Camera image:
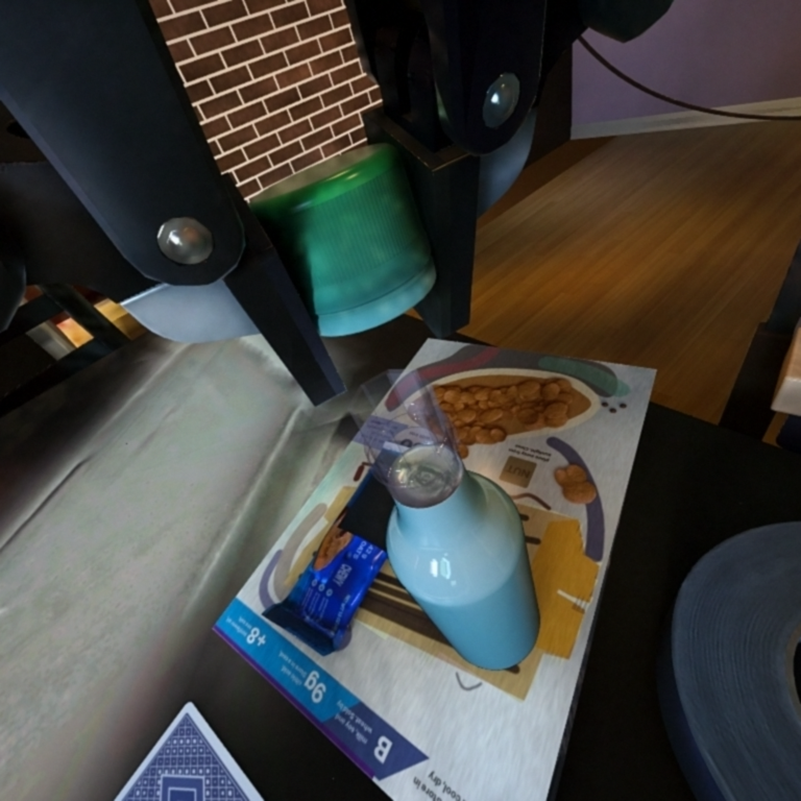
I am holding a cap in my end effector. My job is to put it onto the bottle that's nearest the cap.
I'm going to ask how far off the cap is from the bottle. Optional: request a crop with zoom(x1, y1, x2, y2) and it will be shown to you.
zoom(140, 60, 540, 460)
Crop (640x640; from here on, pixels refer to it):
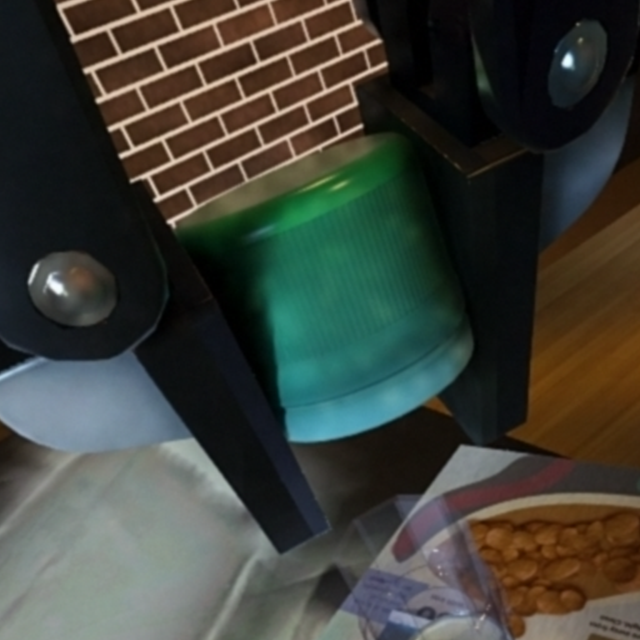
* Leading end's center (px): (365, 377)
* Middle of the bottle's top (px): (398, 538)
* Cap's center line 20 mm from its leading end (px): (287, 185)
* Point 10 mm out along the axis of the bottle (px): (374, 486)
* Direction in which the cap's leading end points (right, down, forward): [0.31, 0.72, 0.62]
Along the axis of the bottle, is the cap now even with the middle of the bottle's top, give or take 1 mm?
No
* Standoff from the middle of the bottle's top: 0.0262 m
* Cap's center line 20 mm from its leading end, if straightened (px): (287, 186)
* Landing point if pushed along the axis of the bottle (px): (430, 539)
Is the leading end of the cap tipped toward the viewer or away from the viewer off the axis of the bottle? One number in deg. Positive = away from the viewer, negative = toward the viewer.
-2.6
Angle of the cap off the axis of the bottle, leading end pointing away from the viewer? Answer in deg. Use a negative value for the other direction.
-2.6
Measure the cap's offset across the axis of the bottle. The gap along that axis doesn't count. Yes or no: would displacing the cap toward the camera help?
No
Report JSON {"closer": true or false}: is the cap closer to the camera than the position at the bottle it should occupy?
{"closer": true}
